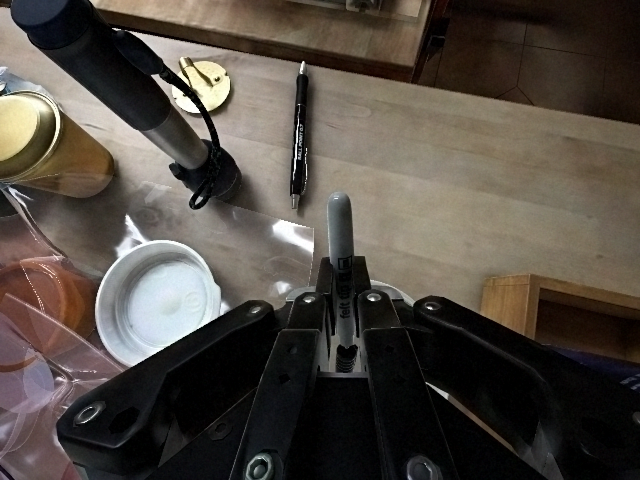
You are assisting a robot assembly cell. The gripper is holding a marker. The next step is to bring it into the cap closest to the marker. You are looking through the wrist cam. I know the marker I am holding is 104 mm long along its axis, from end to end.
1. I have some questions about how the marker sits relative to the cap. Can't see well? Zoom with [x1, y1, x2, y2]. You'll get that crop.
[290, 280, 390, 380]
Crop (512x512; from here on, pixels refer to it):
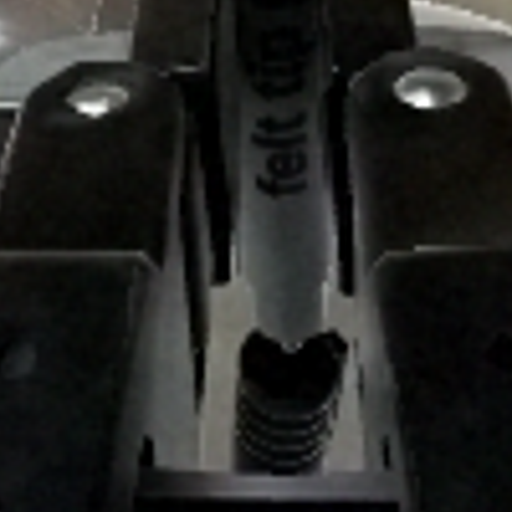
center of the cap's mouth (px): [288, 360]
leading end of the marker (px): [291, 346]
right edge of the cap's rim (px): [333, 368]
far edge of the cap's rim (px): [293, 323]
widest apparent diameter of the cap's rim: 90 px
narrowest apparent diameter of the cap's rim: 76 px
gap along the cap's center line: 2.8 mm
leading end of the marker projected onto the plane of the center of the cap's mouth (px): [289, 360]
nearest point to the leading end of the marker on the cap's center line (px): [290, 346]

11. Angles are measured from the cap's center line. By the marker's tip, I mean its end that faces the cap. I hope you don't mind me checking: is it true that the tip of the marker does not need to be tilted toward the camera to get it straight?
No

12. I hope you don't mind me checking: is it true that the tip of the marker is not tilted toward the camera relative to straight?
Yes

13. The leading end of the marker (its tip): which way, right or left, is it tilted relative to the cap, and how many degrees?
Right, 6°

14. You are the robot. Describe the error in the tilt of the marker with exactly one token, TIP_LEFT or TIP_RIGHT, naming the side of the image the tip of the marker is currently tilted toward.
TIP_RIGHT
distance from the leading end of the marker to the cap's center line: 0.1 mm
